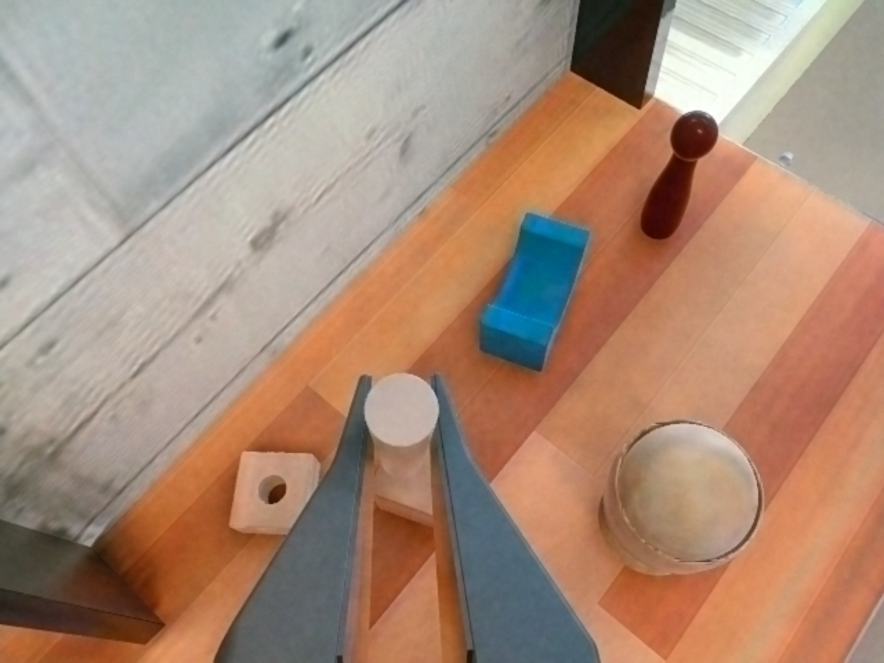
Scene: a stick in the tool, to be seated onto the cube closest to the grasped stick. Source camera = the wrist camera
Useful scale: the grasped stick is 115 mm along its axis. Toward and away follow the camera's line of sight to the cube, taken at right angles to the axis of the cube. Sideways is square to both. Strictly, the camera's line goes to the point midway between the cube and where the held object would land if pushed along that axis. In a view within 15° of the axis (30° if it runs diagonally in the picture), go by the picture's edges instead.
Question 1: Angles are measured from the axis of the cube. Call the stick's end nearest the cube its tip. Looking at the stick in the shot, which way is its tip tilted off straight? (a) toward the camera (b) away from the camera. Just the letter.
b
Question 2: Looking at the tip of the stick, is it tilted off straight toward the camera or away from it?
Away
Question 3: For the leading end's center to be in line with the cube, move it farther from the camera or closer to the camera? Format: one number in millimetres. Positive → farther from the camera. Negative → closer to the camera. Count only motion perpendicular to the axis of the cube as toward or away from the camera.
-4
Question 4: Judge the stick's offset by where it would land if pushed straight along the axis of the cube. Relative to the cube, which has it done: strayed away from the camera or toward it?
away
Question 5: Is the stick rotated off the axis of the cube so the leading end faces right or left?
Left
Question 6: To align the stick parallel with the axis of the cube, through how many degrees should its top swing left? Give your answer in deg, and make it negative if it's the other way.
2
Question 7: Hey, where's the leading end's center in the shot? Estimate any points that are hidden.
[402, 457]
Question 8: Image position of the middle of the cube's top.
[418, 469]
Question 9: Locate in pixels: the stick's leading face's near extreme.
[409, 477]
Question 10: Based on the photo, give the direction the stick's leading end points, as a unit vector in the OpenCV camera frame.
[-0.04, 0.27, 0.96]
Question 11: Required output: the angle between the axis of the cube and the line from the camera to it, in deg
15 deg
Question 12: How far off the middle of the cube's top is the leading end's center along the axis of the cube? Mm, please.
Can't tell exactly when looking along the axis: probably 0 to 12 mm. A side view would settle it.
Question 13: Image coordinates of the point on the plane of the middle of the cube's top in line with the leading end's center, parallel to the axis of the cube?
[404, 462]
